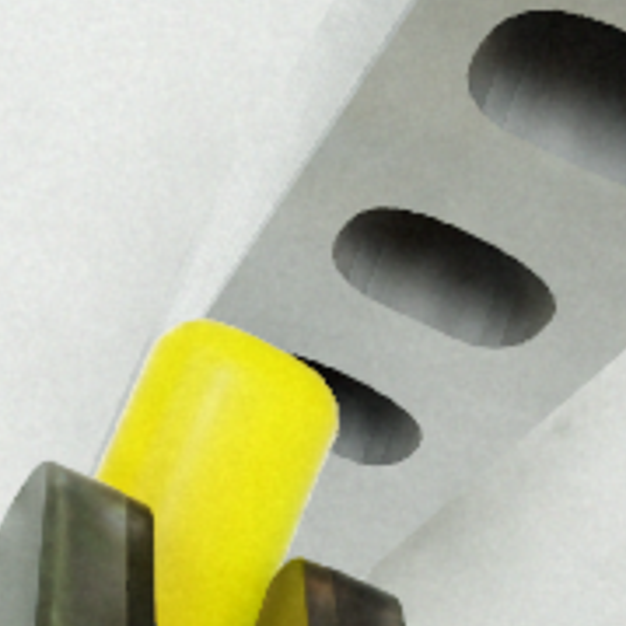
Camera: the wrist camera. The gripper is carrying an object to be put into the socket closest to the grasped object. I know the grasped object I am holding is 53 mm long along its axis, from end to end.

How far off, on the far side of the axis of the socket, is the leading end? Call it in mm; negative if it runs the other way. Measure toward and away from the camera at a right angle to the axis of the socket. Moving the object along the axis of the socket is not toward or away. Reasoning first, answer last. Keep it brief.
Leading end at [258, 350], socket at [439, 280]
Gap along the axis ≈ 10.6 mm
Pushed straight in, it lands at [316, 210]
Its miss has a component of 20.0 px towards the camera
Scale that way ≈ 7.09 px/mm
Offset = 20.0 / 7.09 = 2.8 mm
Answer: -2.8

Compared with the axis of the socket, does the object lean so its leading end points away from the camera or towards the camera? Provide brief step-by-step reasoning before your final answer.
If it were straight, the object would be seen about 66° from end-on
It's seen about 76° from end-on
Its tail end leans 76 - 66 = 10° away from the camera, so its leading end points towards the camera
Answer: towards

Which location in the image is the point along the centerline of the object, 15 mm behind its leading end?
[167, 576]

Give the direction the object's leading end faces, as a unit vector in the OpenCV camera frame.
[0.39, -0.86, 0.33]
